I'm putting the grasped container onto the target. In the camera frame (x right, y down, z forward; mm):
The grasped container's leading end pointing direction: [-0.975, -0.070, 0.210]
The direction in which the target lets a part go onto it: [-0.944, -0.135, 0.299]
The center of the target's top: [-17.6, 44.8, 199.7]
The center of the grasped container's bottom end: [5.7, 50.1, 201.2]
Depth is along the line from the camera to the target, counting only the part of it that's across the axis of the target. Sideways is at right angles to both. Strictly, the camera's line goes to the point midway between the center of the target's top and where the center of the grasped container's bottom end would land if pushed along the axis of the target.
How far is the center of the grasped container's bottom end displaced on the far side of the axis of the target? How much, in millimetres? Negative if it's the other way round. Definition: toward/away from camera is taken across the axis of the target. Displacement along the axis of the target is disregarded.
8.8

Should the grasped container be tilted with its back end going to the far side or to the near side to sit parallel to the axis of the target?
near side

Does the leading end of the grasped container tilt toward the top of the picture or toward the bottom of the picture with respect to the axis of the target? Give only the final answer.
down
